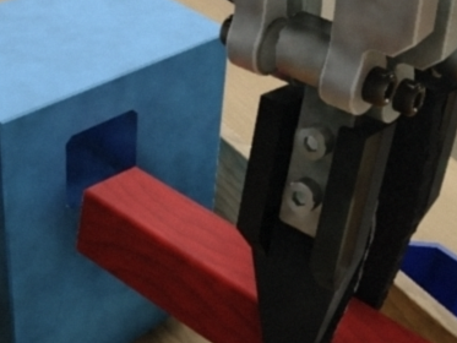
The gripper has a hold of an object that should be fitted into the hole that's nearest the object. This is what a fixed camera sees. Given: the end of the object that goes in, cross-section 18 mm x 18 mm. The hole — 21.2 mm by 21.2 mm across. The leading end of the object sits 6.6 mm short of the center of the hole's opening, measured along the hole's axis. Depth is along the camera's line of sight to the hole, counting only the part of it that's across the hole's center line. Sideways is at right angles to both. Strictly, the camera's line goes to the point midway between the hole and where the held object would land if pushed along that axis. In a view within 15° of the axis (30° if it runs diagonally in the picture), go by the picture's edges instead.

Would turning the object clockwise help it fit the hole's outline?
No.

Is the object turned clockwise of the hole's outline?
Yes.

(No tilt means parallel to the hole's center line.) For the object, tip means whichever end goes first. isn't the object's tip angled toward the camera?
yes

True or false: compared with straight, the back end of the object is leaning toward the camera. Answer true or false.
false

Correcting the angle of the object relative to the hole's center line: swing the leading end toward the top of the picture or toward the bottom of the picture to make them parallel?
Up

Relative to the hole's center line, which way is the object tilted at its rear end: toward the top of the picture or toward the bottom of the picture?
Up
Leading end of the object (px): (103, 206)
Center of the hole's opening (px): (102, 159)
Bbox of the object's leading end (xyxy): [71, 162, 134, 252]
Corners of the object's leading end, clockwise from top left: (79, 186), (134, 162), (124, 224), (71, 252)
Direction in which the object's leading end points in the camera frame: [-0.79, -0.39, 0.47]
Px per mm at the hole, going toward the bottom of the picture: 4.2
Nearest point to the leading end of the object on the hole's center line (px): (120, 172)
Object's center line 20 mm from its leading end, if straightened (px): (160, 250)
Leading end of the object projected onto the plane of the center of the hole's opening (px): (86, 192)
